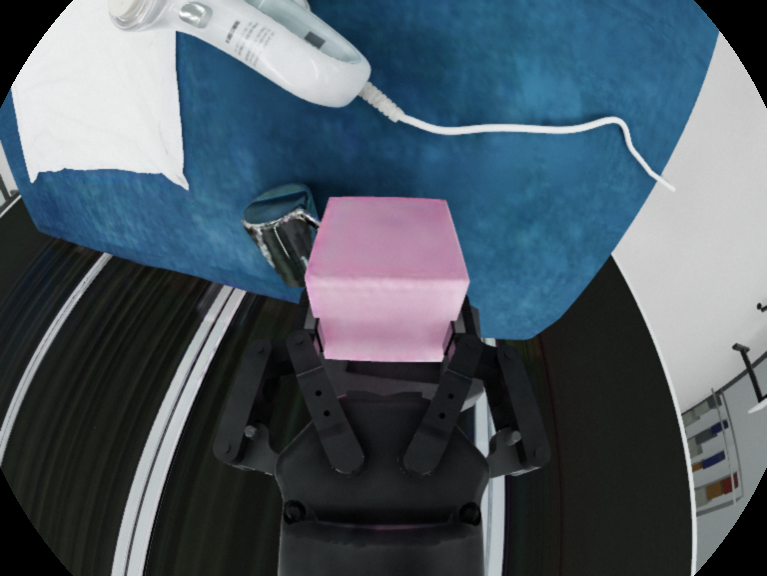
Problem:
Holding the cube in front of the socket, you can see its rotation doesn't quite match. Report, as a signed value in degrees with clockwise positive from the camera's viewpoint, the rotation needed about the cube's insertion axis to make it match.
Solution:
+7.2 degrees

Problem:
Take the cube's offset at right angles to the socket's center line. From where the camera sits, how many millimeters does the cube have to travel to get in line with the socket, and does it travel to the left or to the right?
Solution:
11.0 mm, to the right

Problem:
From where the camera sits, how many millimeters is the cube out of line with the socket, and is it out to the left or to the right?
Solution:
11.0 mm, to the left

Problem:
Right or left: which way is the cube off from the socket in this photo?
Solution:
It's off to the left.

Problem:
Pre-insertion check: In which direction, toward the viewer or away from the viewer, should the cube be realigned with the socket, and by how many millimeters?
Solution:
Away from the viewer, 4.3 mm
